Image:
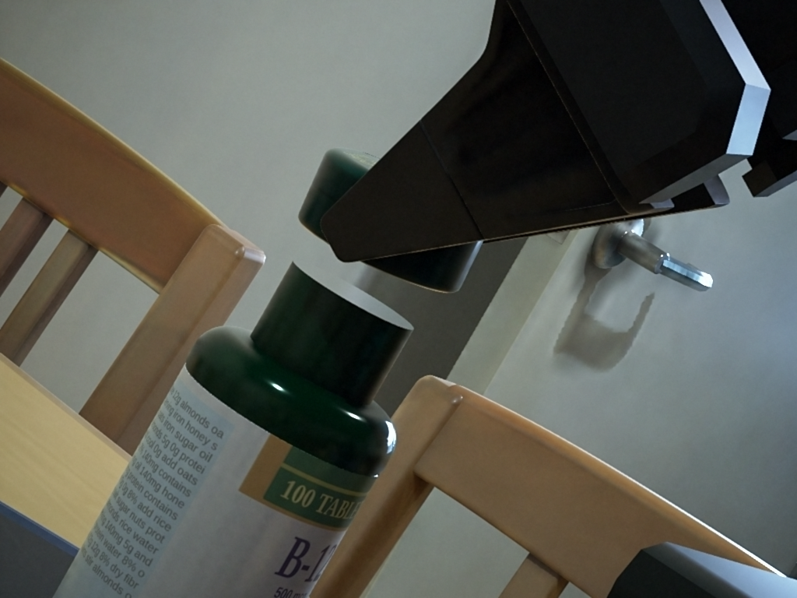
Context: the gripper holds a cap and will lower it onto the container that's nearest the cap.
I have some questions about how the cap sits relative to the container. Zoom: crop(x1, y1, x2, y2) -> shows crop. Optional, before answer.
crop(240, 150, 510, 420)
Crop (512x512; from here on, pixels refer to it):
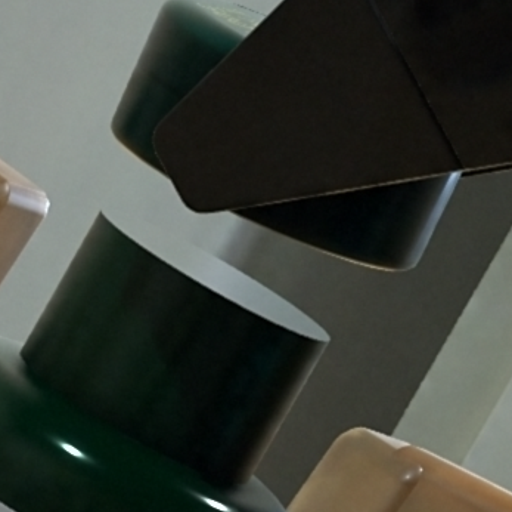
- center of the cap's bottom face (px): (261, 198)
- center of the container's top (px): (215, 273)
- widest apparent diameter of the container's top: 265 px
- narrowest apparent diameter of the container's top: 30 px
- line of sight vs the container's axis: 83°
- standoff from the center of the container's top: 0.010 m
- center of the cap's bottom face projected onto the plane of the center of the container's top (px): (217, 275)
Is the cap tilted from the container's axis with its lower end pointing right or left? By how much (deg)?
5° right
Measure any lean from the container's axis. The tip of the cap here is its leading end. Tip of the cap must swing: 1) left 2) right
1
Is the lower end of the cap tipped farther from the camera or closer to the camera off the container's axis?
farther
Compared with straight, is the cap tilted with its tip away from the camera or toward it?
It's tilted with its tip away from the camera.
